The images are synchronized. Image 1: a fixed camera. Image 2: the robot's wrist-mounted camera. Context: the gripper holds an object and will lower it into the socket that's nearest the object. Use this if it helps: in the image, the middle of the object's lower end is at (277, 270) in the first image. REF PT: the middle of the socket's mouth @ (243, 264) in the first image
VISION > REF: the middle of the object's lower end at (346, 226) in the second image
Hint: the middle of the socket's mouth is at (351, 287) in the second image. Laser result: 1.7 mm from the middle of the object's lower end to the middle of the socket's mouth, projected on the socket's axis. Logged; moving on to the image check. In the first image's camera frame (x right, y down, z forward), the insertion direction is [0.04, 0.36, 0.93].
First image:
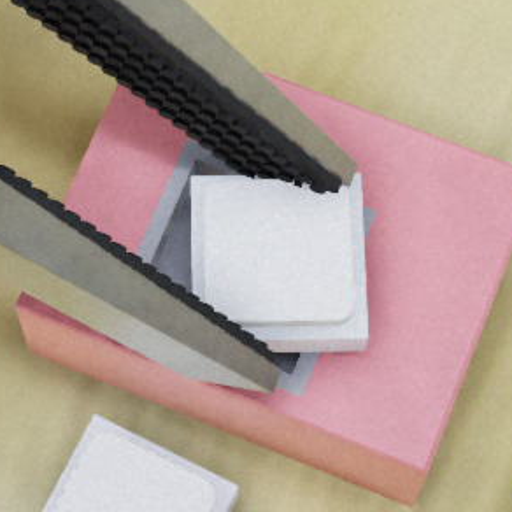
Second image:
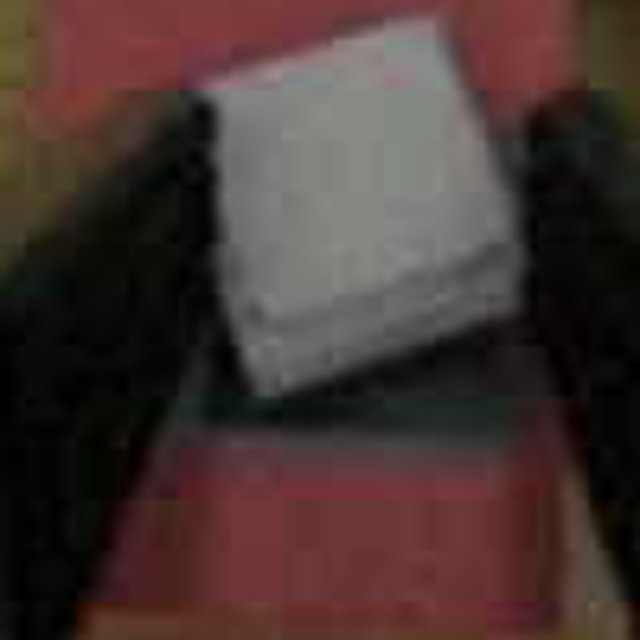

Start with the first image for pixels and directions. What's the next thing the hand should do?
Roll the object 23 degrees clockwise, as seen from its upper end. Shift the object 6 mm to the left and 1 mm away from the viewer. Then slide it straight in.
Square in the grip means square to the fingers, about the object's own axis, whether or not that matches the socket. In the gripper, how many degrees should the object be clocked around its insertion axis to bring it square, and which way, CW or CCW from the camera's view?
21° CW
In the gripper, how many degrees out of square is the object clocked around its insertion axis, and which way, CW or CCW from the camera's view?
21° CCW
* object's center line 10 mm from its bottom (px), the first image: (278, 254)
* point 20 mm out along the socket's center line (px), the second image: (344, 204)
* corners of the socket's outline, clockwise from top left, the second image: (216, 147), (504, 159), (496, 437), (189, 423)
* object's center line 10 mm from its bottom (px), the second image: (344, 182)
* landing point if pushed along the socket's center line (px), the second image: (347, 232)
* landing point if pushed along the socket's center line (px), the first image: (276, 273)
